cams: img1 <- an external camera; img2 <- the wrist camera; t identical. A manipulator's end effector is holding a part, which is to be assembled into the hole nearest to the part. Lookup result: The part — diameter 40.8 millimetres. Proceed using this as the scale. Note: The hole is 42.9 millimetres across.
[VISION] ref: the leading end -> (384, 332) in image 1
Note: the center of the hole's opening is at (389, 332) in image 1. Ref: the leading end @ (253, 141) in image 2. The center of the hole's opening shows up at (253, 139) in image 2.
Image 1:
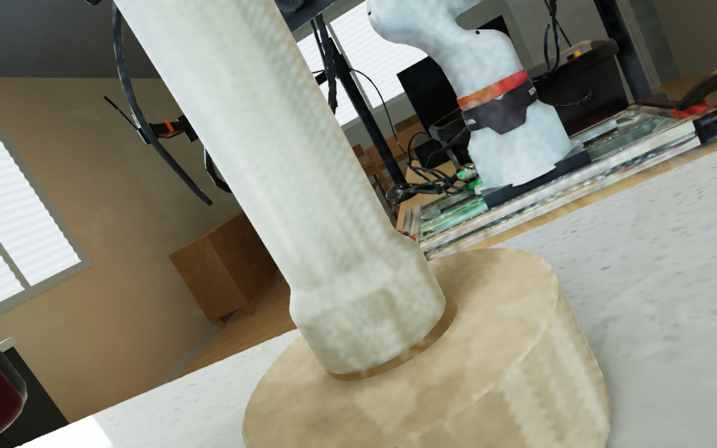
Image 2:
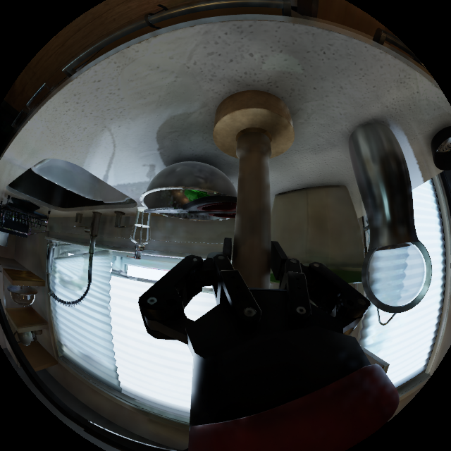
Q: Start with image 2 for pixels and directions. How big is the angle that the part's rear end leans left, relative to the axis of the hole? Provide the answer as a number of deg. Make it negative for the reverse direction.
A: 1

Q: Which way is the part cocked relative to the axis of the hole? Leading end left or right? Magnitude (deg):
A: Right, 1°

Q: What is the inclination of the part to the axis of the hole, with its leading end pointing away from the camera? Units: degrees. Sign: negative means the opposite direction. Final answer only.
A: 1

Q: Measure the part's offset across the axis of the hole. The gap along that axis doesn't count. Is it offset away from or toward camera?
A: Away

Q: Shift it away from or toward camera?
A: Toward

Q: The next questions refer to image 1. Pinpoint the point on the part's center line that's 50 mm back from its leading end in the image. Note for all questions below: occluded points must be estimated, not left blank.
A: (297, 178)

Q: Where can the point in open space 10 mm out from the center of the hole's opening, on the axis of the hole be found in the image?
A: (373, 303)

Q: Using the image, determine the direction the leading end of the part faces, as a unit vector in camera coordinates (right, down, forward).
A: [0.48, 0.86, 0.16]

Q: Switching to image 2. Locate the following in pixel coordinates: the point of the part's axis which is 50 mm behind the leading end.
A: (254, 177)

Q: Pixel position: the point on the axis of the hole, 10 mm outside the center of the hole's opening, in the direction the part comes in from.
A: (254, 145)

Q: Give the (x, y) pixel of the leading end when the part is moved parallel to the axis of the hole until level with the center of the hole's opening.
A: (253, 140)

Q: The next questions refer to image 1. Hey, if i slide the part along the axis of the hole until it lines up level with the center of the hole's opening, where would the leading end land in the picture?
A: (387, 337)

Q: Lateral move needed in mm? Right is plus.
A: 1.3 mm

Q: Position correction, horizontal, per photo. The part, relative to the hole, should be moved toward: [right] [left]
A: Right
